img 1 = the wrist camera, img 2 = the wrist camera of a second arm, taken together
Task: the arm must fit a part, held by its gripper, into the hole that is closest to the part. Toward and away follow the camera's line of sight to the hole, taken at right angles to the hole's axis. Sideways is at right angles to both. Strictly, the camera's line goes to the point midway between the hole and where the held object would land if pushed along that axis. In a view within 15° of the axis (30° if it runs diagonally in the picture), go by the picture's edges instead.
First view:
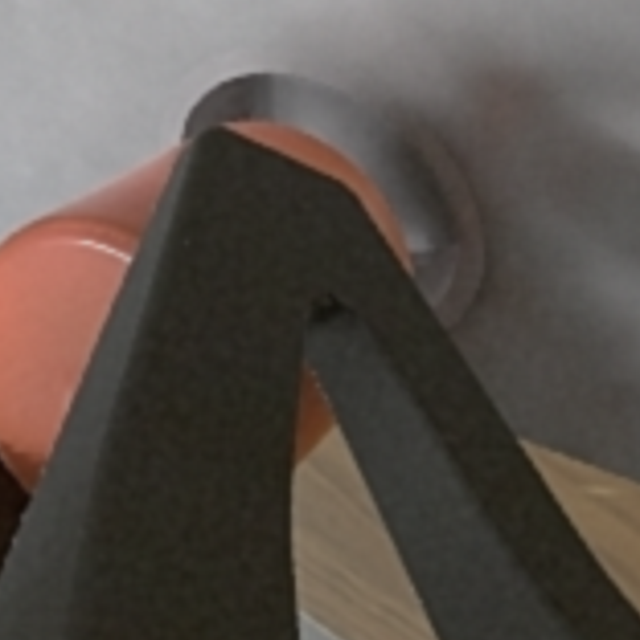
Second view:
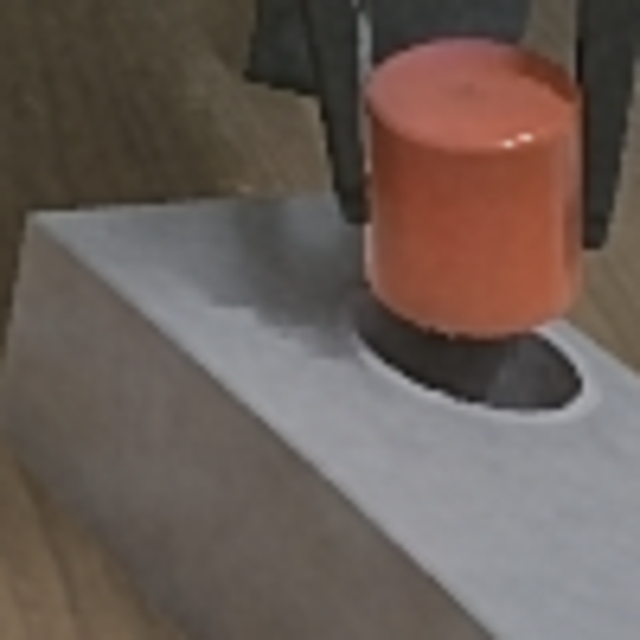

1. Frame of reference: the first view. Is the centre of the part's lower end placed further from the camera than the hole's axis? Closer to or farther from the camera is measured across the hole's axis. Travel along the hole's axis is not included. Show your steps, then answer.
The first view: leading end at (272,266), hole at (312,208)
The second view: leading end at (474,273), hole at (468,350)
Let g be the gap along the axis, d the offset away from the first view's camera, and s the offset to the right in the first view
s ≈ 0.6 mm
In the first view it looks 6.3 mm out along the axis: 0.74 g + 0.67 d = 6.3
In the second view it looks -1.8 mm across the axis (right is positive): 0.96 d - 0.29 s = -1.8
Solving: g = 10.0 mm, d = -1.7 mm
Answer: No
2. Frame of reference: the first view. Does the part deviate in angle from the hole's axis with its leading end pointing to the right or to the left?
Right
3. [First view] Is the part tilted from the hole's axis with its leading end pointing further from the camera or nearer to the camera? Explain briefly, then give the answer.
If it were straight, the part would be seen about 52° from end-on
It's seen about 37° from end-on
Its back end leans 52 - 37 = 15° nearer to the camera, so its leading end points further from the camera
Answer: Further
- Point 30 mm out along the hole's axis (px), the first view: (130,429)
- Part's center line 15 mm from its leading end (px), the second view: (474,165)
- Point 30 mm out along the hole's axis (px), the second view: (526,125)
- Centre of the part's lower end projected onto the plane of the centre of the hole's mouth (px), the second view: (455,345)
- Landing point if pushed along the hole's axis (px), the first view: (324,202)
